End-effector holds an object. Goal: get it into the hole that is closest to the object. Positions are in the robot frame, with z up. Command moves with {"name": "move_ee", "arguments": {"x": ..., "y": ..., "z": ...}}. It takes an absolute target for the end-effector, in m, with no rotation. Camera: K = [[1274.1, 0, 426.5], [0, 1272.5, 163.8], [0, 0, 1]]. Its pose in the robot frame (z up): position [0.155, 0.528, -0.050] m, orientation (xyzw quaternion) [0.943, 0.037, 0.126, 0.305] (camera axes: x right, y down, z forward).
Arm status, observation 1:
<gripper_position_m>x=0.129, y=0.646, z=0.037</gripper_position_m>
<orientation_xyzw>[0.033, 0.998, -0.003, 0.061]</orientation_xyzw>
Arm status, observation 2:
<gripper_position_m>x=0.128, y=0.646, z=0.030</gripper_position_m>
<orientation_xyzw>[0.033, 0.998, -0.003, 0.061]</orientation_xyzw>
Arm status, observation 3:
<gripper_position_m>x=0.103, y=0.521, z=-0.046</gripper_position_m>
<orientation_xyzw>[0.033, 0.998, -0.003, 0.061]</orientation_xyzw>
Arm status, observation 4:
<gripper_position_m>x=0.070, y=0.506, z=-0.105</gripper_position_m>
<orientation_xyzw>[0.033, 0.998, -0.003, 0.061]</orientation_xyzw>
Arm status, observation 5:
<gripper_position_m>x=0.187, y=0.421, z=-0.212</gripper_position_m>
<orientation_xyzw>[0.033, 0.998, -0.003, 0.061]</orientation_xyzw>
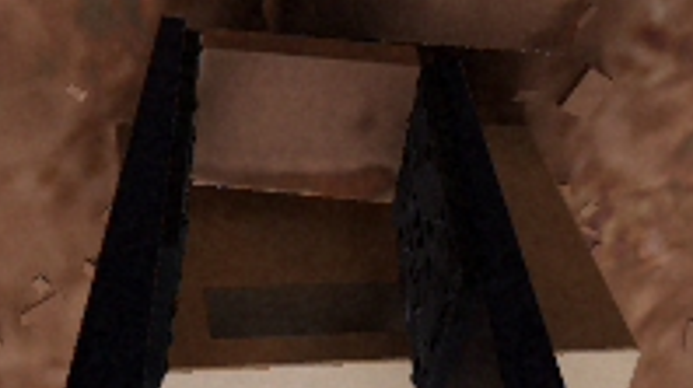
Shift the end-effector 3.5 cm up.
{"name": "move_ee", "arguments": {"x": 0.187, "y": 0.421, "z": -0.177}}
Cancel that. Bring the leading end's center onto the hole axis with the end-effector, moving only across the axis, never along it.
{"name": "move_ee", "arguments": {"x": 0.193, "y": 0.421, "z": -0.202}}
